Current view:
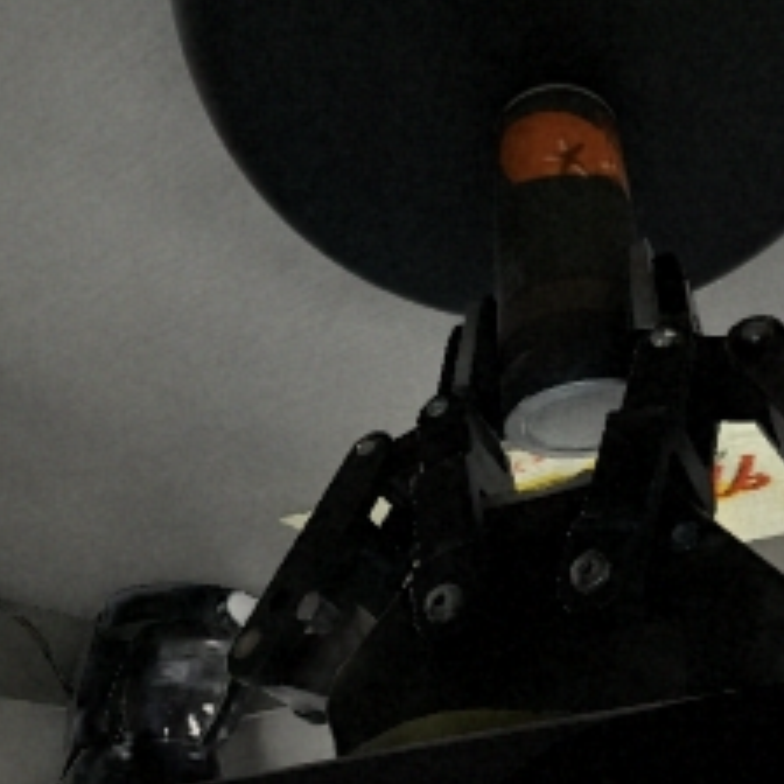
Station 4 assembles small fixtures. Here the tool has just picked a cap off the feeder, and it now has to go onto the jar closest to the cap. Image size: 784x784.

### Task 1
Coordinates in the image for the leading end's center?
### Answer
[580, 379]
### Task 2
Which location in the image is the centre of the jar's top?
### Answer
[578, 360]
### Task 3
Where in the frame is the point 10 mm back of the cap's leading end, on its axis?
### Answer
[585, 414]
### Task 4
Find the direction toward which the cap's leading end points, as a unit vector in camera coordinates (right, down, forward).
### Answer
[-0.12, -0.87, 0.48]
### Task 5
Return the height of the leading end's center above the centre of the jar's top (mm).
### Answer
4
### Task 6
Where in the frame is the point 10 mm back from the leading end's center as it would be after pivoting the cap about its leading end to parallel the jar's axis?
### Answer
[583, 412]
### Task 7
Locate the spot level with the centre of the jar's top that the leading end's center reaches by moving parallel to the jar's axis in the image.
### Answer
[578, 366]
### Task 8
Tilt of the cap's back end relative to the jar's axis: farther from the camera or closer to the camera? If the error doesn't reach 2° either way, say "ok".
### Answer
farther
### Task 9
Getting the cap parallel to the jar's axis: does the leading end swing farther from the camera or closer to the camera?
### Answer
farther
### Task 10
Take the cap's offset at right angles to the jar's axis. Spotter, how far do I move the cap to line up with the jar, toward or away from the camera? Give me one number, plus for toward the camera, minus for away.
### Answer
+2 mm
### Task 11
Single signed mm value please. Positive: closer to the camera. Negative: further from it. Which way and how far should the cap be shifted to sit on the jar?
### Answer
2
